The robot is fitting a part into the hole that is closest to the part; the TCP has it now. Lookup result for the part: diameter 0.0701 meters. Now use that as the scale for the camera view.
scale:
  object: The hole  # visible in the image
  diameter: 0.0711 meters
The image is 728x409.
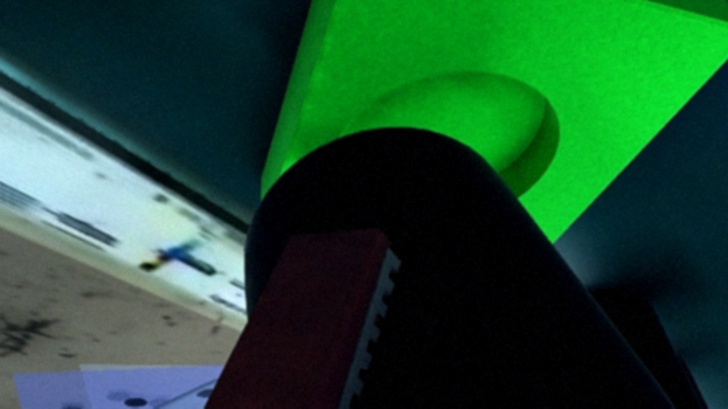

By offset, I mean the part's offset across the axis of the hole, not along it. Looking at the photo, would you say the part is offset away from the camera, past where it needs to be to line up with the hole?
No

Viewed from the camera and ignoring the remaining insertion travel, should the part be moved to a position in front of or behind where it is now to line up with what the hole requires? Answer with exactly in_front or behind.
behind

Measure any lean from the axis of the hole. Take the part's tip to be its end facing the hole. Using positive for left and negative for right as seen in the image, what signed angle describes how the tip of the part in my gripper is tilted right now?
10°

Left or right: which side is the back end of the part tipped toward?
Right

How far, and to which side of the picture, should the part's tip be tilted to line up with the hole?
10° to the right

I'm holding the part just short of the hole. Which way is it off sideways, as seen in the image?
Left.

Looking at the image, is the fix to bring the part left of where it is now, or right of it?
The fix is to bring it right.

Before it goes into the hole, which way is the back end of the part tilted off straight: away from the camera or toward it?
The back end is tilted 13° toward the camera.

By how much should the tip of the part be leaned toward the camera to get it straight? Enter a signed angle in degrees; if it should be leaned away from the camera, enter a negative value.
13°

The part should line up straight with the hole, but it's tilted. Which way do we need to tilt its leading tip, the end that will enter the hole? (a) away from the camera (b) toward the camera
b
